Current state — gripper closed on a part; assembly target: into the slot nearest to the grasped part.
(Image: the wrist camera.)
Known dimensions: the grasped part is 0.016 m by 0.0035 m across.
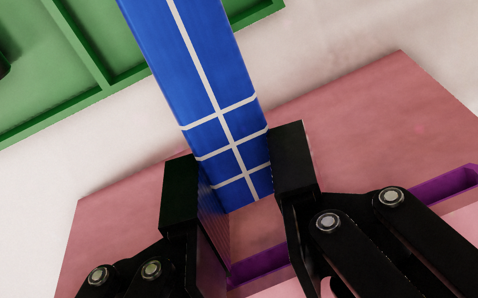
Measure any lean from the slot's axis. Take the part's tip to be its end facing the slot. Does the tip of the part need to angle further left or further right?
Further right
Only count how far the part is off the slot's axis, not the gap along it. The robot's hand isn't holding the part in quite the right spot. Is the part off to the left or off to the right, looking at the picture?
It's off to the right.
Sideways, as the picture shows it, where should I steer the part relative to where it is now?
Further left
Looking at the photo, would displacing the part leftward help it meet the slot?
Yes
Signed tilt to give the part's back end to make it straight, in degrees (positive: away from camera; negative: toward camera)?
+5.2°
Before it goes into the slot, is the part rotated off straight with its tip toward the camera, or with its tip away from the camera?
It's rotated with its tip away from the camera.
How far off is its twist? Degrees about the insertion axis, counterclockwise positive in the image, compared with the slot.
+6.3
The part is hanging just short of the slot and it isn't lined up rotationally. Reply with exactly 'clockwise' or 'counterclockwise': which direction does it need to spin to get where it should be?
clockwise
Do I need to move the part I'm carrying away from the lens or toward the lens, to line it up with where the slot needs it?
I need to move it toward the lens.
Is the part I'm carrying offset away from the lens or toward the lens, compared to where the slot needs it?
It's offset away from the lens.
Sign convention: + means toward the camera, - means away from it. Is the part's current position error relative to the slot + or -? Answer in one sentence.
The error is -.
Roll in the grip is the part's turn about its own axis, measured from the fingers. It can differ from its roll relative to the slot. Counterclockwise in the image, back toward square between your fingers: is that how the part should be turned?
No
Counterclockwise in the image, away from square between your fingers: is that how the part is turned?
Yes
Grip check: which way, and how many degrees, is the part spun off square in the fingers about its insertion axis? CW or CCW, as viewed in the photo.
CCW 13.0°
